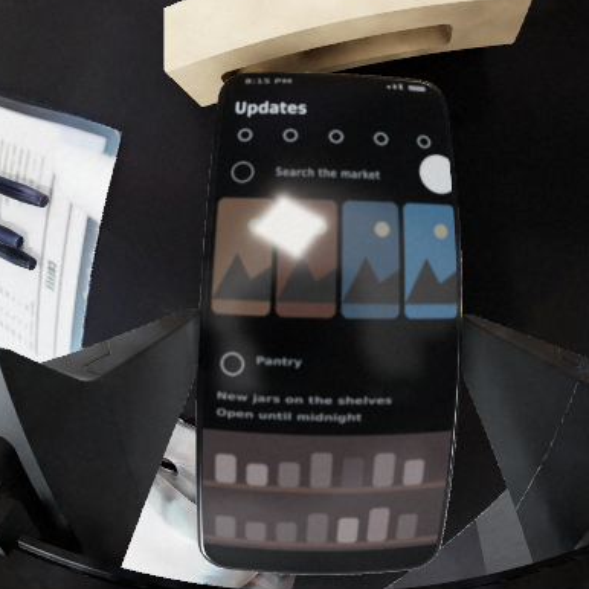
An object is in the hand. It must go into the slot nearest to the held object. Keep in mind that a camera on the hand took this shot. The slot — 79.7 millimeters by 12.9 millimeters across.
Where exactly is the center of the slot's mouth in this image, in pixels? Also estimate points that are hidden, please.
(337, 54)
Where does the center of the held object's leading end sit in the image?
(333, 77)
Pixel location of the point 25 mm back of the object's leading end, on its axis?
(334, 143)
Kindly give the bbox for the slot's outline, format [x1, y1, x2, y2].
[217, 22, 453, 92]
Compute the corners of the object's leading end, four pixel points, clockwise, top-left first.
(233, 70), (432, 78), (426, 90), (236, 83)
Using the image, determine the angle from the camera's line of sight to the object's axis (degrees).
54.9°
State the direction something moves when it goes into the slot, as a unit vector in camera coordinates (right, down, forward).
[-0.14, -0.98, 0.15]
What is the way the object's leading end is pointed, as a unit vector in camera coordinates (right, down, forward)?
[0.04, -0.98, 0.19]
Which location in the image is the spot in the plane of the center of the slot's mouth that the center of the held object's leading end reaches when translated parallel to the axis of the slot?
(330, 62)
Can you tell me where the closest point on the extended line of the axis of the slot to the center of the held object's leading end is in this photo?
(340, 69)
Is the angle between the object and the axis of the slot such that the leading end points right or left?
Right
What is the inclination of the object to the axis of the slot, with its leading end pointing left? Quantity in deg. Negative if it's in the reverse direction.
-9.5
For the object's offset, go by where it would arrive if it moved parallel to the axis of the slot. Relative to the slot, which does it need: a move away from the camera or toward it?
toward
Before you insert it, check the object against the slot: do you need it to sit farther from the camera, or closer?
Closer
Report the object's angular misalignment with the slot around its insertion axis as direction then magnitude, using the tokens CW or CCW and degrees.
CW 12.6
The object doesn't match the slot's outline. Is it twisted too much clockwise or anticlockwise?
clockwise
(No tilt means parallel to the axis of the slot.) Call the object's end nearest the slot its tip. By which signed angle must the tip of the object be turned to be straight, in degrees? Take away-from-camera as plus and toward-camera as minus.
-4.5°
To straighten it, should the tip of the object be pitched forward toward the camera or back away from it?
The tip should be pitched forward toward the camera.
